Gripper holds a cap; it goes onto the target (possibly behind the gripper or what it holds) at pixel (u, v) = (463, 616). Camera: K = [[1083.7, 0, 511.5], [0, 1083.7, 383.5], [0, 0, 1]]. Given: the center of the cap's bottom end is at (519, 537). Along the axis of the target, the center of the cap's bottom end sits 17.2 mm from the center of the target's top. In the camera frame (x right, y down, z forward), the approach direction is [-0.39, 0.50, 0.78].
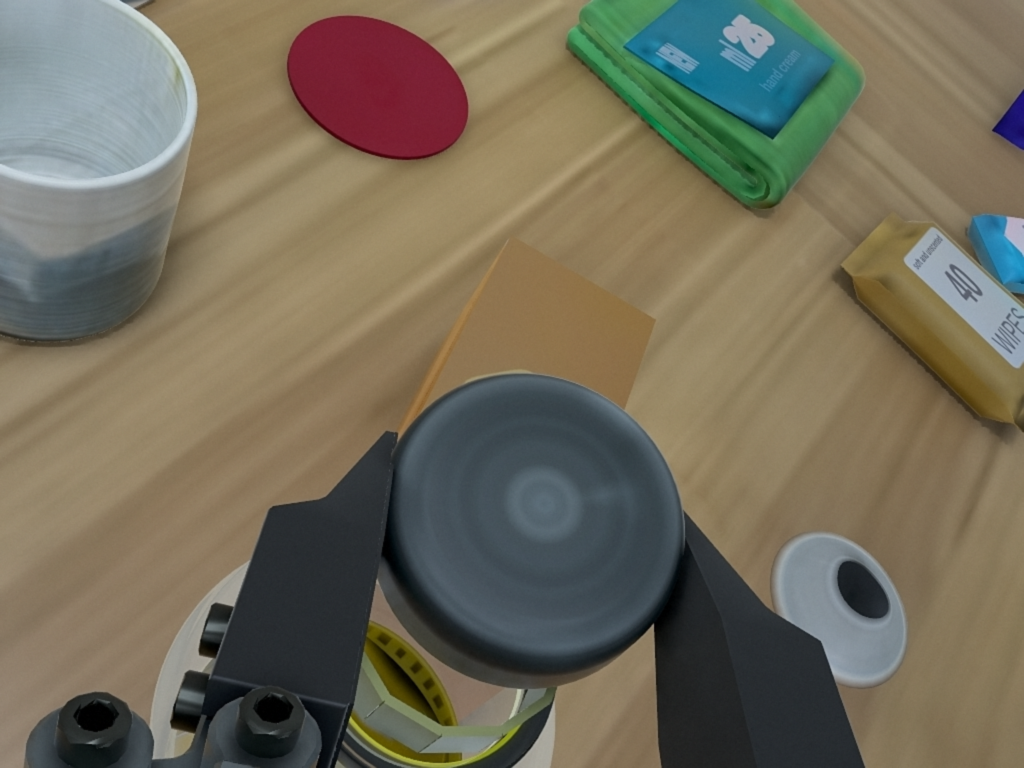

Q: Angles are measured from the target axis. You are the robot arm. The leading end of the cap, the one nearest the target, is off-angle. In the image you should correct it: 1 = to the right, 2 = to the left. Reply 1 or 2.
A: 2

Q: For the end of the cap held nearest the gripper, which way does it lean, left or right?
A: left

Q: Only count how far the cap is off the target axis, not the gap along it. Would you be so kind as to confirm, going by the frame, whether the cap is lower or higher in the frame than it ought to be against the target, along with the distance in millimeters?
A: Higher, 6 mm

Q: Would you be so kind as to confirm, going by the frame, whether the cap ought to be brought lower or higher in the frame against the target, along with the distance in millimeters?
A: Lower, 6 mm

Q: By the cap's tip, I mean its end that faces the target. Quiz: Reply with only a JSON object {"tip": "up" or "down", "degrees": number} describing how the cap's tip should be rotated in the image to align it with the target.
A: {"tip": "down", "degrees": 5}

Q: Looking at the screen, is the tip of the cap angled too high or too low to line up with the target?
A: Too high

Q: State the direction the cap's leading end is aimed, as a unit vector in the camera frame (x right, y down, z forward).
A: [-0.23, 0.44, 0.87]

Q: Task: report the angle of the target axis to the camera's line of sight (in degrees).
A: 28

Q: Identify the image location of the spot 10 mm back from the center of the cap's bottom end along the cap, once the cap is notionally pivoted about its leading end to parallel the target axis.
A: (549, 507)

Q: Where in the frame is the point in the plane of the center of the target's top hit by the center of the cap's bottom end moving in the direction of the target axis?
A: (474, 582)

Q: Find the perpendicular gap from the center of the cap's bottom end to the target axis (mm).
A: 6
